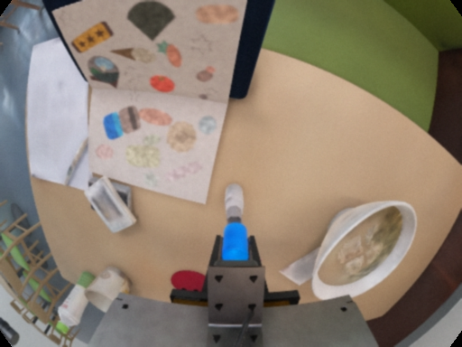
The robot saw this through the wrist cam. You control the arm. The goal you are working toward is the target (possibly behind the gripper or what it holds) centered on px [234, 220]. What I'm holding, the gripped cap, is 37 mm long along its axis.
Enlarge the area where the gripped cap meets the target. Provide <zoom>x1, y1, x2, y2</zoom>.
<zoom>200, 190, 300, 290</zoom>
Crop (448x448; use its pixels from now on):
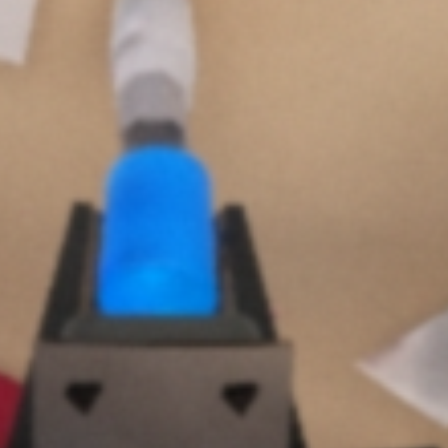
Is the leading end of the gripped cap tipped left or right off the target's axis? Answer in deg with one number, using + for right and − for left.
+1
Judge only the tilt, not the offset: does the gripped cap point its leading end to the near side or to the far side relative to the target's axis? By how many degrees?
near side, 3 degrees
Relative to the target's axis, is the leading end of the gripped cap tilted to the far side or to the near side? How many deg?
near side, 3 degrees
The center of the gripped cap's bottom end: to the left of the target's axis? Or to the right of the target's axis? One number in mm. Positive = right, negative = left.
+0.7
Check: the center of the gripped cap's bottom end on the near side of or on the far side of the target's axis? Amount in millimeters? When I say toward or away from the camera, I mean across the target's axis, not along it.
near side, 3.3 mm
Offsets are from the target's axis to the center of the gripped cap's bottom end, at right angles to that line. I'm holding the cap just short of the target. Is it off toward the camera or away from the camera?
It's off toward the camera.
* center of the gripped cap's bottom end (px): (158, 186)
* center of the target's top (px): (154, 139)
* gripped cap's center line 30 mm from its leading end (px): (157, 278)
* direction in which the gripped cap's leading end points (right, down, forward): [0.02, -0.39, 0.92]
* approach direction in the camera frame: [0.01, -0.35, 0.94]
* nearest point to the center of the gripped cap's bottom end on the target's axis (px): (155, 197)
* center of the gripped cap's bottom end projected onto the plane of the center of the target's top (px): (157, 128)
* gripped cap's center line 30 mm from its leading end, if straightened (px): (160, 273)
